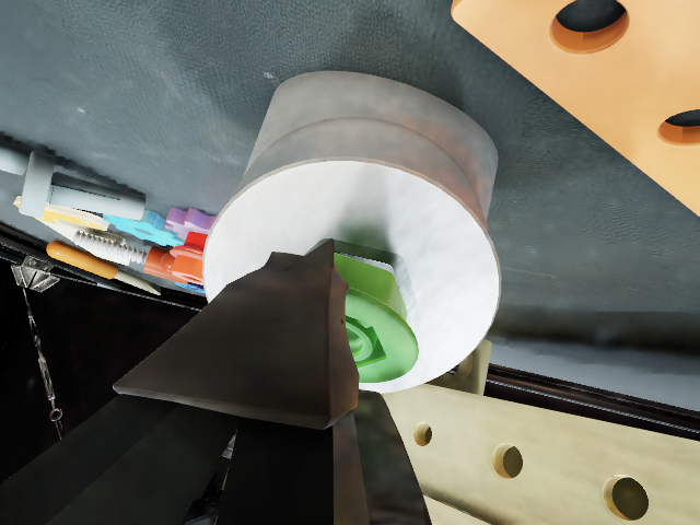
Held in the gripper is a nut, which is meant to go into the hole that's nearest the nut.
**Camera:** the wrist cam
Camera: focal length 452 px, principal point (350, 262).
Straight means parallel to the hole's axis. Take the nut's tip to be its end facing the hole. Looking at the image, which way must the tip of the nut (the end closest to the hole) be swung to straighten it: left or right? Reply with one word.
left
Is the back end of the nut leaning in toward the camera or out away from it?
away
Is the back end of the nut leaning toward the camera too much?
No
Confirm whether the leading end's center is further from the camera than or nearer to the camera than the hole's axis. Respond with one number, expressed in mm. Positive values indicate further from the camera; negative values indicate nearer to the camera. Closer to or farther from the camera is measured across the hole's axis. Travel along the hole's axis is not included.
-6.4
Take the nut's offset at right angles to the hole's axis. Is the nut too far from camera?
No
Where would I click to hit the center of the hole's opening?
(348, 299)
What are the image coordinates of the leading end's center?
(349, 293)
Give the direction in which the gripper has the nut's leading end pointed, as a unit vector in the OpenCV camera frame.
[0.26, -0.73, 0.63]
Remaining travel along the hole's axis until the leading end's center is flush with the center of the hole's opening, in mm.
5.9 mm
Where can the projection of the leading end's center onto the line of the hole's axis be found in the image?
(346, 315)
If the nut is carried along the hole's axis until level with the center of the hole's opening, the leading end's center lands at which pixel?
(351, 277)
